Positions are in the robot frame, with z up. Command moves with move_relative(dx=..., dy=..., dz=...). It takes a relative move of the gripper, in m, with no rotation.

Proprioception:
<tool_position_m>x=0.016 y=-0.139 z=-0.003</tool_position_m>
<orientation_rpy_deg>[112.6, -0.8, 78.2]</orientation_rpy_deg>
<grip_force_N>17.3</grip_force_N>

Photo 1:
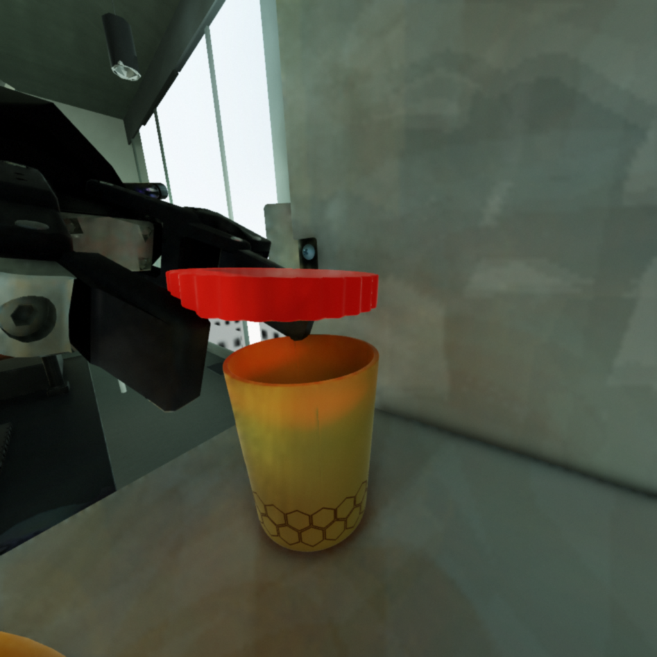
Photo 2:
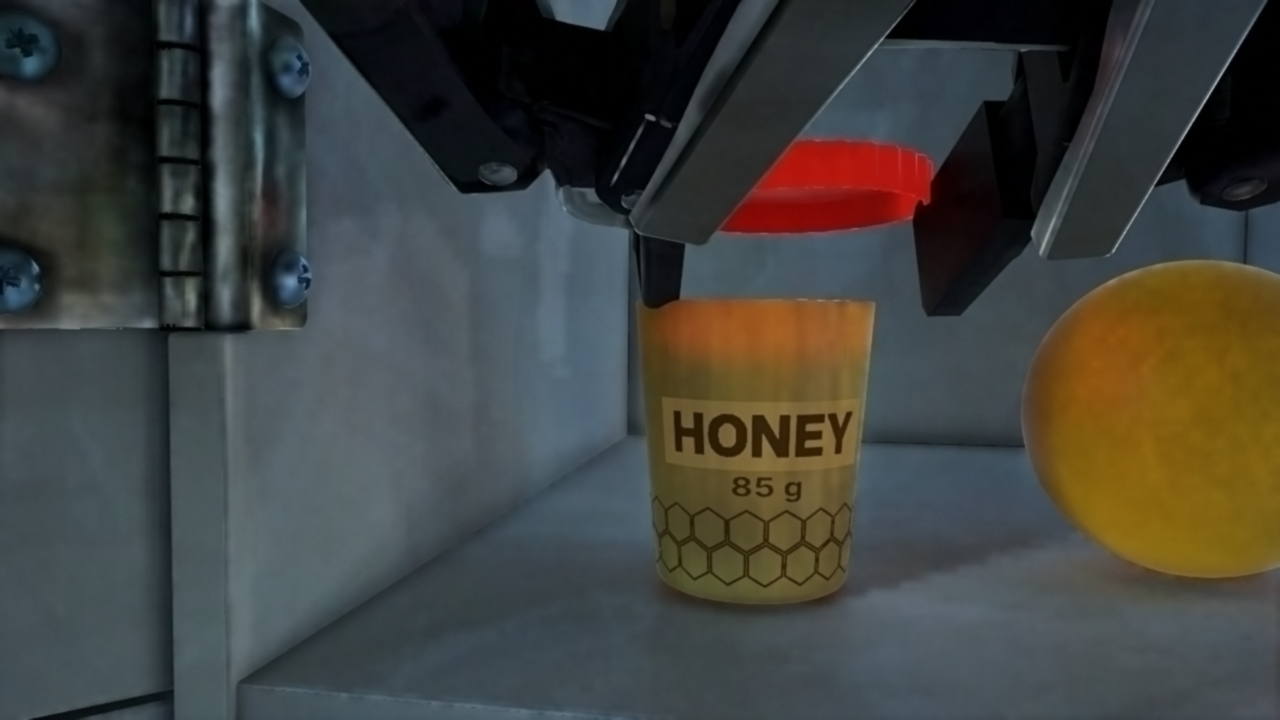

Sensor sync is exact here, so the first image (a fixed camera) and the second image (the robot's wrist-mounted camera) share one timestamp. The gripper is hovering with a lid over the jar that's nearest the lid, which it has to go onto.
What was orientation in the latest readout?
[112.6, -0.8, 78.2]

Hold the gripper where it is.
move_relative(dx=0.000, dy=0.000, dz=0.000)
